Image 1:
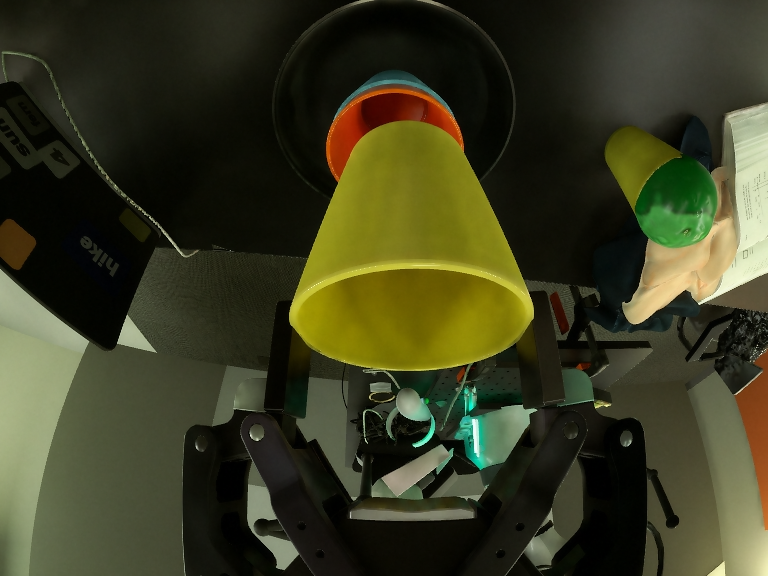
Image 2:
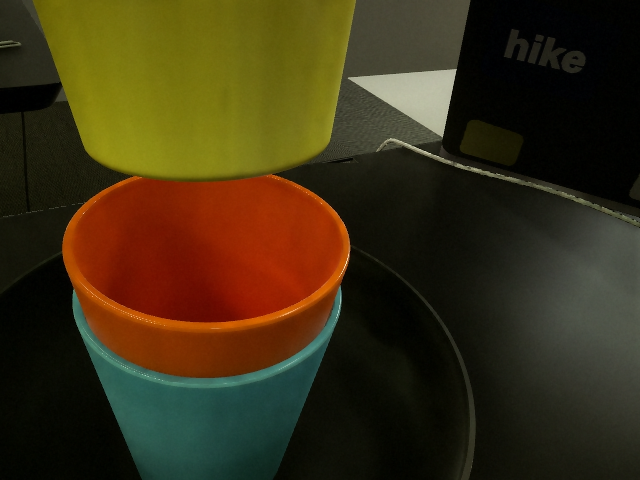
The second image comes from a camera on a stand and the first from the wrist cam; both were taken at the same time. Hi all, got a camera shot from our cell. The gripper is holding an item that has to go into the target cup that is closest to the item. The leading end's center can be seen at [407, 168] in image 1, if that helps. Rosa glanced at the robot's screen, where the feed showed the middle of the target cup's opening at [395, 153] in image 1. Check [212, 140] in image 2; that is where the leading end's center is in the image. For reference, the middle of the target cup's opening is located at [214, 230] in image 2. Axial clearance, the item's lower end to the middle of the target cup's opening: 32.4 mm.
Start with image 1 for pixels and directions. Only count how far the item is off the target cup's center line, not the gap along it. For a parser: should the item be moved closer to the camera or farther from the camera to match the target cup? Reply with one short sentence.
It should be moved farther from the camera.
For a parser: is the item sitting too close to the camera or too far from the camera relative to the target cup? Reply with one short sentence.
It is too close to the camera.
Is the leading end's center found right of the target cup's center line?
yes
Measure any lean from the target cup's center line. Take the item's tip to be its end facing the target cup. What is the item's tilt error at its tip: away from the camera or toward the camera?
The tip is off by 9° toward the camera.
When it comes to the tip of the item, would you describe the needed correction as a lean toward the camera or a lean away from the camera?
Away
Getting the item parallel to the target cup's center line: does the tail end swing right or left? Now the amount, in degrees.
right, 1°
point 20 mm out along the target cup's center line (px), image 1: [395, 170]
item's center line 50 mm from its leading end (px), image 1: [410, 252]
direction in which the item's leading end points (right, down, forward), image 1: [0.02, -0.85, 0.52]
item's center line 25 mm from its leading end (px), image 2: [204, 25]
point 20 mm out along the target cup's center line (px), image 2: [214, 167]
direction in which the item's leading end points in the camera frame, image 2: [-0.03, 0.88, 0.47]
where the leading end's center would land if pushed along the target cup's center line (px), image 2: [211, 252]
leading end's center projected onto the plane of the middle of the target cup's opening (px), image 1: [405, 140]
